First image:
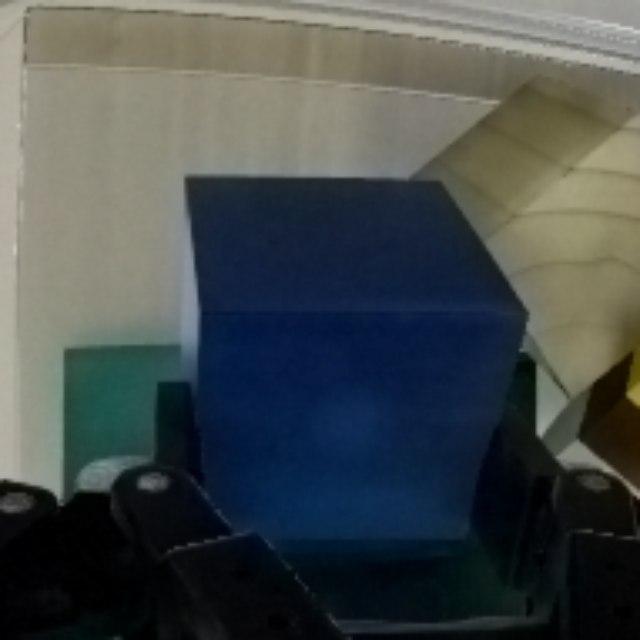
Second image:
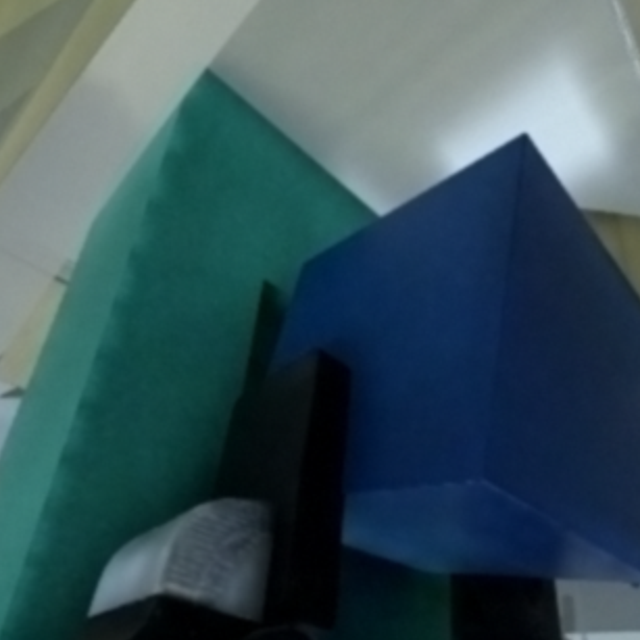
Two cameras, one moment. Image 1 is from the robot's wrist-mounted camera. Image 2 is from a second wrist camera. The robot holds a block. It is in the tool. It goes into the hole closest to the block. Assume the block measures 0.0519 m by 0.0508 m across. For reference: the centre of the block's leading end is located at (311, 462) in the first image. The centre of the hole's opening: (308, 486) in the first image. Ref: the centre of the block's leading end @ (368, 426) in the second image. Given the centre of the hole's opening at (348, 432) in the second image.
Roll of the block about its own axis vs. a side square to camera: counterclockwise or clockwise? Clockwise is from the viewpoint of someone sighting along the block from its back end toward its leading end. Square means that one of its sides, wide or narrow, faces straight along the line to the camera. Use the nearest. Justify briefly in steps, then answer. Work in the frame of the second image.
Across its leading end, its midline runs from (341, 543) to (390, 328)
Square to the camera, that would run from (392, 541) to (343, 311)
So it's rolled about 32° clockwise
So: Clockwise
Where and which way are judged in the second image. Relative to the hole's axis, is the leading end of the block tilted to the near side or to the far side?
Far side
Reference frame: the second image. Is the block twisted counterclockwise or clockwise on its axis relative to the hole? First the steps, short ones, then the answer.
Across its leading end, its midline runs from (341, 543) to (390, 328)
Matched to the hole, that would run from (348, 545) to (385, 324)
So it's rolled about 4° clockwise
So: Clockwise
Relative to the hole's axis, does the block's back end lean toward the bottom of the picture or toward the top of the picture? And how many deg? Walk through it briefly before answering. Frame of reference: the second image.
Leading end at (368, 426)
50 mm back along its center line: (589, 379)
If it were straight, that would be at (588, 341)
The difference has a component of 35.2 px toward the bottom of the picture
At about 6.42 px/mm, that's 35.2 / 6.42 = 5.5 mm
Its back end leans asin(5.5 / 50) = 6° that way, so its leading end points toward the top of the picture
So: Down, 6°
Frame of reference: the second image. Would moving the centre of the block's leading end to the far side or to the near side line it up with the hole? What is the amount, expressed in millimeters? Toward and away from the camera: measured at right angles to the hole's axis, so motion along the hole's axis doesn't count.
Far side, 0.2 mm
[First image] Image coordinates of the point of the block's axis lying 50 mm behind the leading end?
(339, 244)
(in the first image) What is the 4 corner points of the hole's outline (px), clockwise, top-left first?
(169, 428), (391, 418), (469, 553), (196, 575)
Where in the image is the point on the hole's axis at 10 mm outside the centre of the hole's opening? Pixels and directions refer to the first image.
(312, 446)
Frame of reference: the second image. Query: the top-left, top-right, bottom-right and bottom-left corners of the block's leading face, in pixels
(302, 262), (457, 378), (426, 572), (223, 504)
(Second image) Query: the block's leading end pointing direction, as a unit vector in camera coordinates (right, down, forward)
[-0.74, 0.15, 0.66]
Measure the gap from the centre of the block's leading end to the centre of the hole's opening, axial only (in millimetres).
6.3 mm
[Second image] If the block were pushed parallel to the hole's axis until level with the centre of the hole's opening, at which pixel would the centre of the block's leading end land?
(348, 434)
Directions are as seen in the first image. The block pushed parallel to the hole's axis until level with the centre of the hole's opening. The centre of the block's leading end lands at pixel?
(309, 488)
